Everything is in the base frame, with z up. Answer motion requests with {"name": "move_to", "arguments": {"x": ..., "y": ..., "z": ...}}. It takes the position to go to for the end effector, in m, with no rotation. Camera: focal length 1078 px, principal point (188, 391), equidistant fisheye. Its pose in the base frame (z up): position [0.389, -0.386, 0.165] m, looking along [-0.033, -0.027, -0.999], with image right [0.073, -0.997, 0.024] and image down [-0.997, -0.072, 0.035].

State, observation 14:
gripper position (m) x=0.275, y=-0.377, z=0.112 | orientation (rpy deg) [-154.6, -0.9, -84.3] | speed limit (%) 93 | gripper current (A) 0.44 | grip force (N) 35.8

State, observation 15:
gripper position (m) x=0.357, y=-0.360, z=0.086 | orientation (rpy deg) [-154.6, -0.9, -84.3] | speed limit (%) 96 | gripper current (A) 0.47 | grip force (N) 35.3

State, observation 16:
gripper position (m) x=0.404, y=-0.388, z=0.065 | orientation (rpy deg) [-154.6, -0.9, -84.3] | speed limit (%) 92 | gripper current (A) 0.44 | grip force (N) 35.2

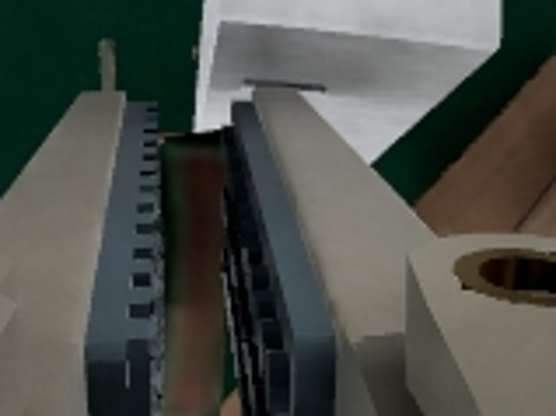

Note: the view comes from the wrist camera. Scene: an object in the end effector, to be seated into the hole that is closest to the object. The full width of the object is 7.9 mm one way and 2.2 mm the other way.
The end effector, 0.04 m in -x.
{"name": "move_to", "arguments": {"x": 0.364, "y": -0.388, "z": 0.065}}
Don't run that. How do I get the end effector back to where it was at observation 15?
{"name": "move_to", "arguments": {"x": 0.357, "y": -0.360, "z": 0.086}}
